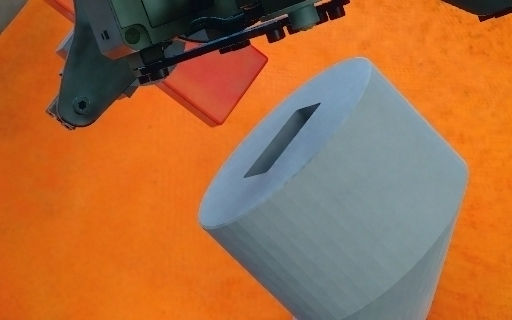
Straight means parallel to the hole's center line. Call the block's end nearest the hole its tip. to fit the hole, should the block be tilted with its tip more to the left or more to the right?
left
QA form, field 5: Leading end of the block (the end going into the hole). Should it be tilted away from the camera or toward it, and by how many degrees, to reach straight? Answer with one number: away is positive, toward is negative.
6°
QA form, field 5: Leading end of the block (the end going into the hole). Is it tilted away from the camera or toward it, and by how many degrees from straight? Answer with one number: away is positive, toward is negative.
-6°
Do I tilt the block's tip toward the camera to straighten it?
No.
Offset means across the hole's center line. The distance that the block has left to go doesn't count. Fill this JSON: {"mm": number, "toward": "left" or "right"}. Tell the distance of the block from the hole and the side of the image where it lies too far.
{"mm": 1.3, "toward": "right"}
